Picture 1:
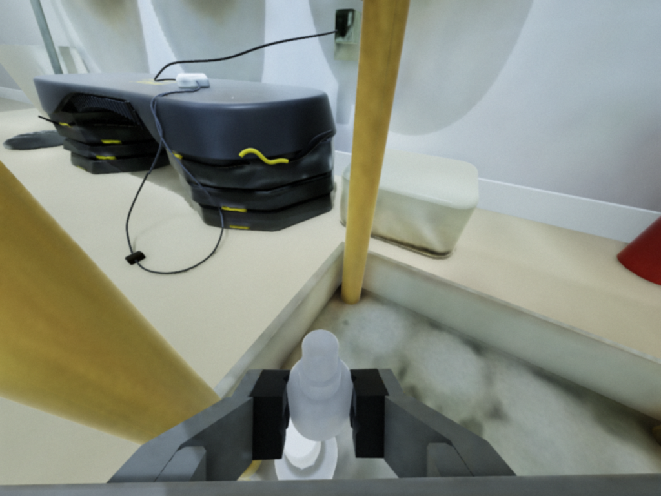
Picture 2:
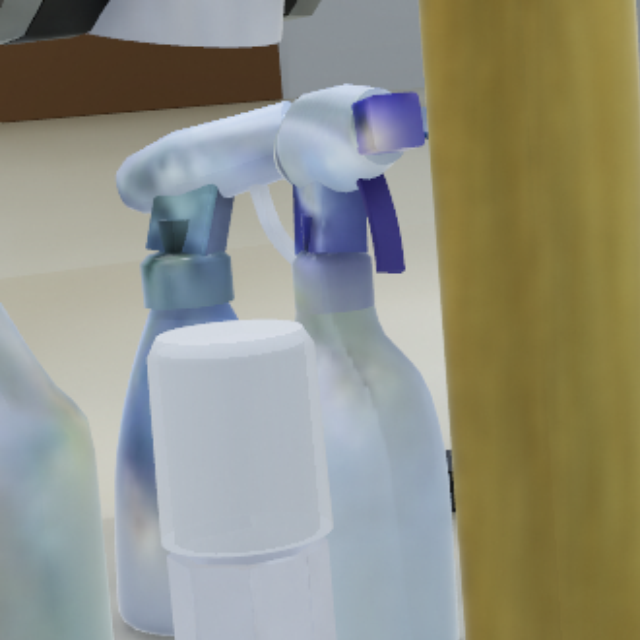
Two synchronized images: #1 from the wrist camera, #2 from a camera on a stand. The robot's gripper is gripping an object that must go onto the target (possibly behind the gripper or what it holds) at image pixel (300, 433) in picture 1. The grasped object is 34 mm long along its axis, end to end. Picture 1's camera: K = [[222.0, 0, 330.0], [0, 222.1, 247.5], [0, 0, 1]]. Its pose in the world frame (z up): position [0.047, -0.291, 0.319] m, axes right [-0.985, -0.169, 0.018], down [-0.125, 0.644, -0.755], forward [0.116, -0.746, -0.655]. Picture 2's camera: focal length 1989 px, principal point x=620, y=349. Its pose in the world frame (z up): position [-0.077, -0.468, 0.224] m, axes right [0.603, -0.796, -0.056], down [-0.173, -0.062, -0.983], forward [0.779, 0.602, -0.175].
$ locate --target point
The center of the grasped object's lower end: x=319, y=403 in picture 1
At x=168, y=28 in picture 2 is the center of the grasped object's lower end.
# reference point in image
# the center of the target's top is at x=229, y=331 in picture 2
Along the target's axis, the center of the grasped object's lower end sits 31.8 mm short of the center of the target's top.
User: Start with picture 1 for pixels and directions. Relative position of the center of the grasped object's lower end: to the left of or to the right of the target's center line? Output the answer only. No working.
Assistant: right
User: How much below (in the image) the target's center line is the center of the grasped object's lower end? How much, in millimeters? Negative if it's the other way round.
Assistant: -3.4
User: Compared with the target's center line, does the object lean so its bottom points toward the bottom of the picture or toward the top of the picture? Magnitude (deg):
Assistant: down, 11°
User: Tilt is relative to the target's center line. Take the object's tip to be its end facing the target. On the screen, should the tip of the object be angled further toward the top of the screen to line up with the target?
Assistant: Yes
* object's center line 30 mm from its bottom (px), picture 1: x=320, y=351
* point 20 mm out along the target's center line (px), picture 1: x=296, y=423
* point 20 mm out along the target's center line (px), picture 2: x=211, y=141
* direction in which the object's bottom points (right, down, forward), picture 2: [-0.11, 0.96, 0.27]
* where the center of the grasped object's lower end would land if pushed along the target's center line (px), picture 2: x=199, y=348
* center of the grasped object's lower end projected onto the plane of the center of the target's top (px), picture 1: x=320, y=424
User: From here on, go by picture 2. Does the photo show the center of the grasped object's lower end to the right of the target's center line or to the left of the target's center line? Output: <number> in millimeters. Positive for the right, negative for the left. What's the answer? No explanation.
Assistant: -3.2
